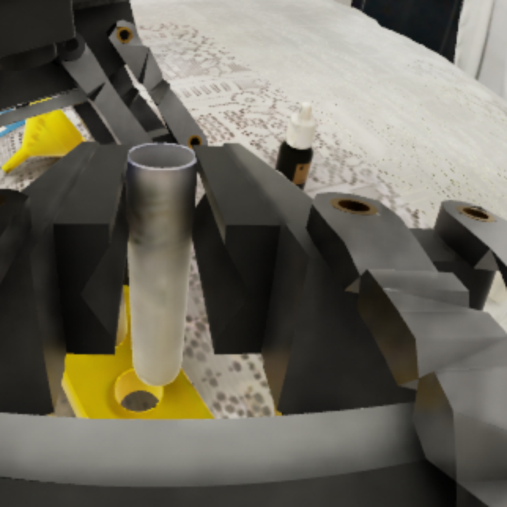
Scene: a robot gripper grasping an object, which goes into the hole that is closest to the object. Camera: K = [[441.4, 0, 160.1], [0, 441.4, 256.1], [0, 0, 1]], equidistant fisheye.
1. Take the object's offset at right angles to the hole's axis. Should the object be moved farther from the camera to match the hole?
No

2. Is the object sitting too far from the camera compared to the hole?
Yes

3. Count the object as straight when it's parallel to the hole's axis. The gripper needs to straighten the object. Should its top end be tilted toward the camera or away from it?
toward

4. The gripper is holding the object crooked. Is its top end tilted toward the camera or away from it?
away

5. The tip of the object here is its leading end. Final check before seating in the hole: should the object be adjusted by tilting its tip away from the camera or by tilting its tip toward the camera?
It should be adjusted by tilting its tip 13° away from the camera.

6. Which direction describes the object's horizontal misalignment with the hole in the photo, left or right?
Right

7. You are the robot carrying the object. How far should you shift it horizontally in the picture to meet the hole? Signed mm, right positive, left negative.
-6 mm

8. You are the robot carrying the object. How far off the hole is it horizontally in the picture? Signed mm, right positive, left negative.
+6 mm
